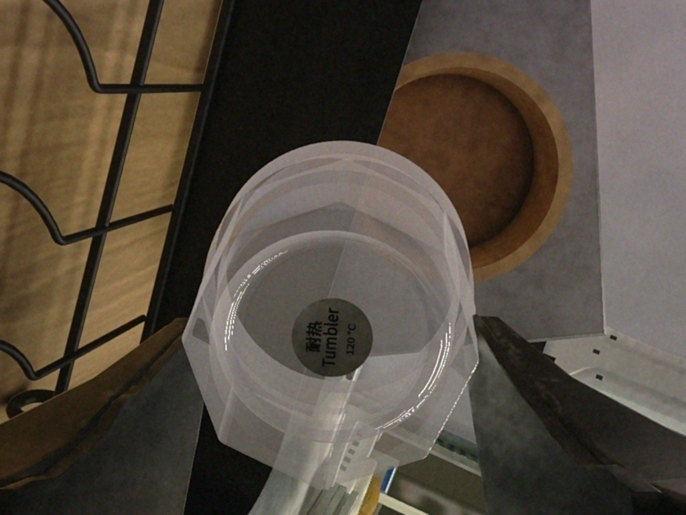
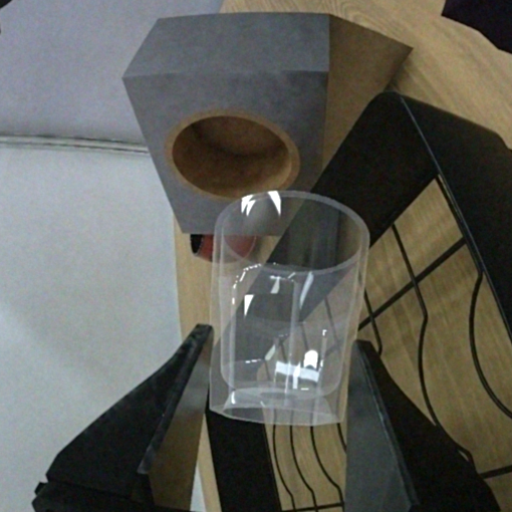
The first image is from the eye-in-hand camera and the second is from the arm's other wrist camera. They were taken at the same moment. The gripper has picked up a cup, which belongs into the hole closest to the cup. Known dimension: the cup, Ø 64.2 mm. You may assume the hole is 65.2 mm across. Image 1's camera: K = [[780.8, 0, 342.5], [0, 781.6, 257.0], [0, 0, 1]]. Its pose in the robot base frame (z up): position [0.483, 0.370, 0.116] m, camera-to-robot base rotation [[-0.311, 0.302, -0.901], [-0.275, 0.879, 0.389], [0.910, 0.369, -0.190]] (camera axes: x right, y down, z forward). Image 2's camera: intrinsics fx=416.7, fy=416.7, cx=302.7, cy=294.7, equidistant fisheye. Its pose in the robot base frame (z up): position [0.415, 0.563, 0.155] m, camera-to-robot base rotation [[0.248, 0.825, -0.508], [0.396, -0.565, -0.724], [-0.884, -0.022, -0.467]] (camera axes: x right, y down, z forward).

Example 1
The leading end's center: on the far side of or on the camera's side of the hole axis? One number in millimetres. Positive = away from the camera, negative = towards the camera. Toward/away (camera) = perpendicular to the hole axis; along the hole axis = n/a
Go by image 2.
-23.4
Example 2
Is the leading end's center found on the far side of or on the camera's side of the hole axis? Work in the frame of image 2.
camera's side
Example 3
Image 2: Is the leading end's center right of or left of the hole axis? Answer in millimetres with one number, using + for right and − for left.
33.4
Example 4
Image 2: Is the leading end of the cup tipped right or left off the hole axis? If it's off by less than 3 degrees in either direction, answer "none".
none
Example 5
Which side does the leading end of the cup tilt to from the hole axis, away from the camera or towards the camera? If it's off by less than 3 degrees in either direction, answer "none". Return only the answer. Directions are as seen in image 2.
none
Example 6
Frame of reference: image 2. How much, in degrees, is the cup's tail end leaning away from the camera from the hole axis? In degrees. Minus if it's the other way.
0.6
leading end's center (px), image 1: [341, 270]
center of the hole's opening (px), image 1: [456, 171]
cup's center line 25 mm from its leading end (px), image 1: [338, 290]
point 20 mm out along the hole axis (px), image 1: [463, 175]
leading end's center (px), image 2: [291, 239]
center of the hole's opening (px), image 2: [230, 161]
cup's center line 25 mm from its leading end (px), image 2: [287, 293]
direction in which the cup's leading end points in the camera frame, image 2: [0.06, -0.91, 0.41]
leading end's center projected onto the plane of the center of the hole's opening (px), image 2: [299, 139]
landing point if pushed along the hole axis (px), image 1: [347, 235]
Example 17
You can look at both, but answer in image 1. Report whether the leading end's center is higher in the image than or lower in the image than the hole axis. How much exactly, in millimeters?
21.1 mm lower
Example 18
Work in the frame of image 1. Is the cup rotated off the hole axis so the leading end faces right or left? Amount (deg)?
0.6 degrees left
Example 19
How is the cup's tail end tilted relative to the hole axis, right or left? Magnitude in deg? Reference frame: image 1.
0.6 degrees right
